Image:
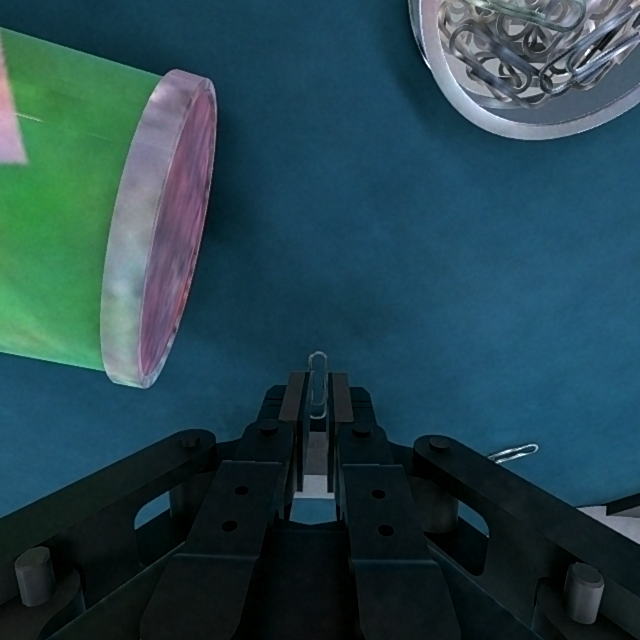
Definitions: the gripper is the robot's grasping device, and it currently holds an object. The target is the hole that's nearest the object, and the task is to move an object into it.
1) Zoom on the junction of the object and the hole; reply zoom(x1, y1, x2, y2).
zoom(260, 330, 390, 460)
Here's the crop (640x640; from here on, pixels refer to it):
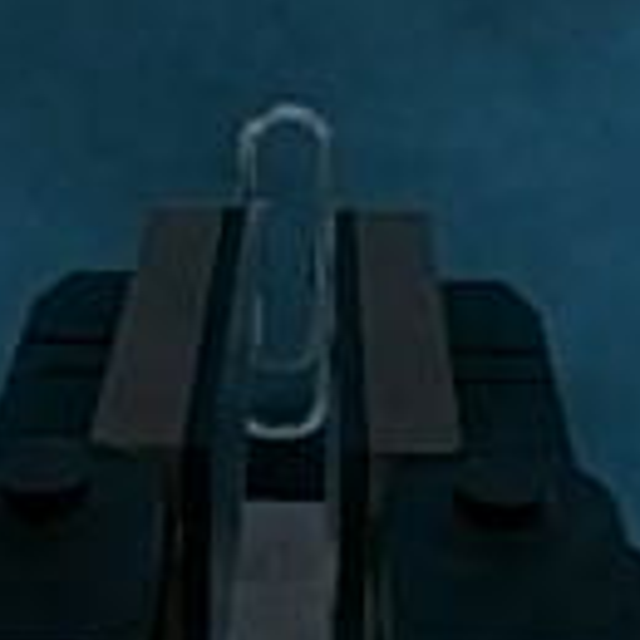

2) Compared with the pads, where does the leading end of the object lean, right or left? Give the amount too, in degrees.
left, 3°

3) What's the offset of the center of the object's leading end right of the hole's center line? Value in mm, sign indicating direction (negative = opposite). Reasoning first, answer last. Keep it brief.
Leading end at [276, 436], hole at [220, 561]
Gap along the axis ≈ 24.6 mm
Pushed straight in, it lands at [244, 564]
Its miss has a component of 24.2 px right
Scale that way ≈ 12.16 px/mm
Offset = 24.2 / 12.16 = 2.0 mm
Final answer: 2.0

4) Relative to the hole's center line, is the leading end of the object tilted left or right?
right

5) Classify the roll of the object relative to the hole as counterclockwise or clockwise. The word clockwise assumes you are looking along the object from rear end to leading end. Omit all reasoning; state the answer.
clockwise

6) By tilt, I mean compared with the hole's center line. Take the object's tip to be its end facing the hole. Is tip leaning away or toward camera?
toward

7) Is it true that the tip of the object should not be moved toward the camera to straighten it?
Yes

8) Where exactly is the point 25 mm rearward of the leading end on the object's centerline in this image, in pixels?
[294, 144]

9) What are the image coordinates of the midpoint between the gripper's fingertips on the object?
[287, 377]

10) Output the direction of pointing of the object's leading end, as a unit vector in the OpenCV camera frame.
[-0.05, 0.90, 0.44]

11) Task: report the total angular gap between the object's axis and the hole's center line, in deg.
27°
